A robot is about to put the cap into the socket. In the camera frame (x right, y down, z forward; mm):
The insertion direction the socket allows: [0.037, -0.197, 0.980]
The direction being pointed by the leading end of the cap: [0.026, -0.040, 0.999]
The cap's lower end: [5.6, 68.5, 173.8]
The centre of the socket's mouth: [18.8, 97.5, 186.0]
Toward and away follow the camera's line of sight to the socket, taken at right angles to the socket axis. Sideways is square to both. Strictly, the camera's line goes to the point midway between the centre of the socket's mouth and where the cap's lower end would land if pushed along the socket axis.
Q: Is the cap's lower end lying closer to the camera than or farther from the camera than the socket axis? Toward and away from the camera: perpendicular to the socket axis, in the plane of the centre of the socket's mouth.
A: closer

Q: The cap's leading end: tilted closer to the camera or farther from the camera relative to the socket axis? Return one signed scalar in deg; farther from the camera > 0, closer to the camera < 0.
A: +9

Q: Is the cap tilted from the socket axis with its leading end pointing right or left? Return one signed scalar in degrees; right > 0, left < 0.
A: -1

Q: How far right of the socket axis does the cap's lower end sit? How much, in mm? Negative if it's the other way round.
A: -11.3
